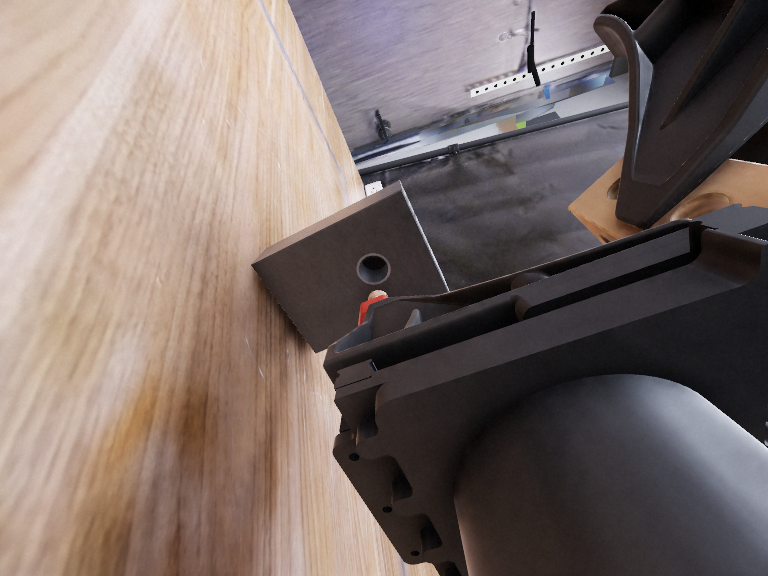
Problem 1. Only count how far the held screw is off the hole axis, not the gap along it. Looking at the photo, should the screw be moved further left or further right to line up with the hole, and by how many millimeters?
Further left, 4 mm
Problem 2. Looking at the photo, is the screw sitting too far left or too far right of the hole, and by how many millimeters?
Too far right, 4 mm
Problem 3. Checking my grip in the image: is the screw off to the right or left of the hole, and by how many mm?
Right, 4 mm
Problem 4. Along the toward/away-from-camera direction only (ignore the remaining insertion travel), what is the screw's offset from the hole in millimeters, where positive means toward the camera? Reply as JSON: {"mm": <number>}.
{"mm": -16}
